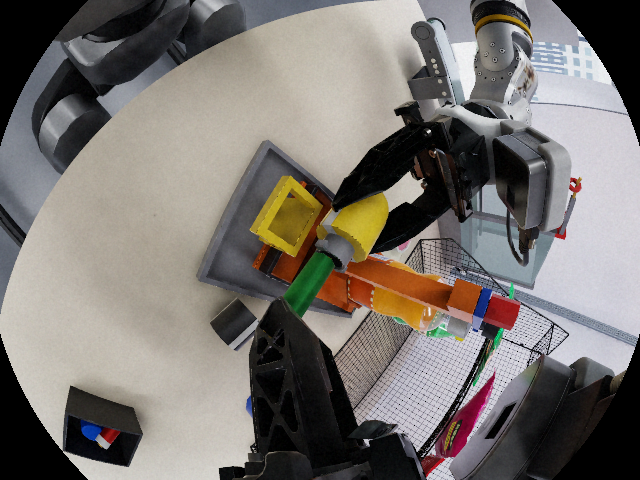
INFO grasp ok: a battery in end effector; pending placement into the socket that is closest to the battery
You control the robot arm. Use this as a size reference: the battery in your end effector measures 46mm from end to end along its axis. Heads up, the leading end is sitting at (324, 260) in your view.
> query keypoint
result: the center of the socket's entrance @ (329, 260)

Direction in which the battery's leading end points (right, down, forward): [0.51, -0.69, 0.52]
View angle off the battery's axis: 62°
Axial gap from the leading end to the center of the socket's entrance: 1.9 mm
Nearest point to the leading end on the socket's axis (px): (327, 262)
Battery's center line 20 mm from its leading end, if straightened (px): (304, 288)
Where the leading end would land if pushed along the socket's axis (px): (325, 257)
